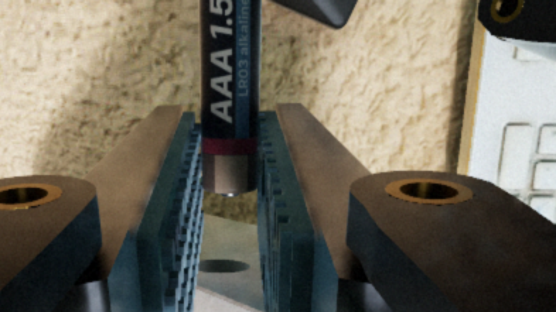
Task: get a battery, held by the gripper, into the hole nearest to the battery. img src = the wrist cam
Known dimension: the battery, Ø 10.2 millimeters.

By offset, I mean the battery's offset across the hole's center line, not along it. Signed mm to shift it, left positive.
1.8 mm
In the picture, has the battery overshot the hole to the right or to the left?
It has overshot to the right.
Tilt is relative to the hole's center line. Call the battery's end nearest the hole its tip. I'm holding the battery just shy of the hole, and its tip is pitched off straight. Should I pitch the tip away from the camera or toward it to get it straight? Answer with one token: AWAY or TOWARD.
TOWARD
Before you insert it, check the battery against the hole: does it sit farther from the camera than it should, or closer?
Closer
